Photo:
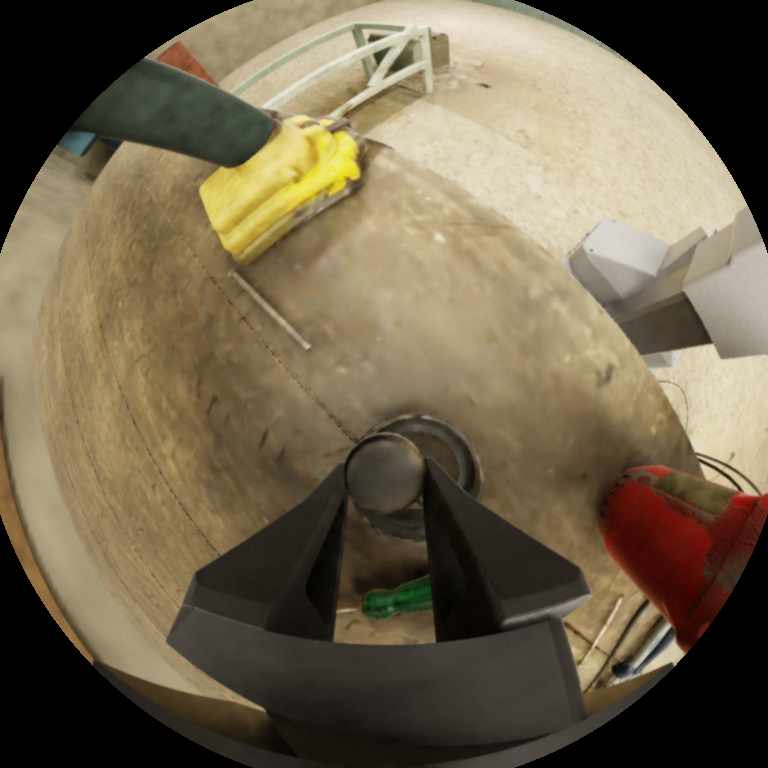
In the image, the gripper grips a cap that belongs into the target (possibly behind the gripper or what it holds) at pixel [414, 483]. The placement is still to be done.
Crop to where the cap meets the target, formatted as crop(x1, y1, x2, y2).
crop(240, 330, 530, 620)
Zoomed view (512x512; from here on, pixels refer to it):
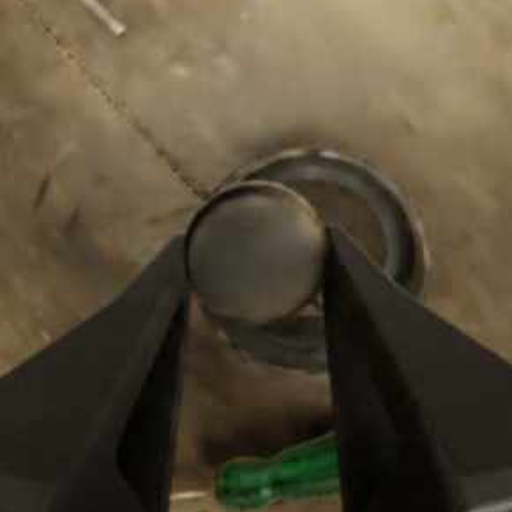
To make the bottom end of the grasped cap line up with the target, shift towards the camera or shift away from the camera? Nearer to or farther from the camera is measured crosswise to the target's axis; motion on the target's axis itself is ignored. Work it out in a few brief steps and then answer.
Leading end at (256, 247), target at (307, 270)
Gap along the axis ≈ 10.1 mm
Pushed straight in, it lands at (263, 235)
Its miss has a component of 17.2 px towards the camera
Scale that way ≈ 3.73 px/mm
Offset = 17.2 / 3.73 = 4.6 mm
Answer: Away
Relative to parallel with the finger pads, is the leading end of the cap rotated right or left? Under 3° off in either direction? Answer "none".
none
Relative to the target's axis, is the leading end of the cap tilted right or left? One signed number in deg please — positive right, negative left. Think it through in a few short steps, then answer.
Leading end at (256, 247)
10 mm back along its center line: (256, 259)
If it were straight, that would be at (248, 260)
The difference has a component of 7.1 px right
At about 4.7 px/mm, that's 7.1 / 4.7 = 1.5 mm
Its back end leans asin(1.5 / 10) = 9° that way, so its leading end points left
Answer: -9
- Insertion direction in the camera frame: [0.17, 0.02, 0.98]
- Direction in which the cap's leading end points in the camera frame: [0.01, 0.04, 1.00]
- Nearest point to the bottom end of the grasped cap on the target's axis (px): (304, 284)
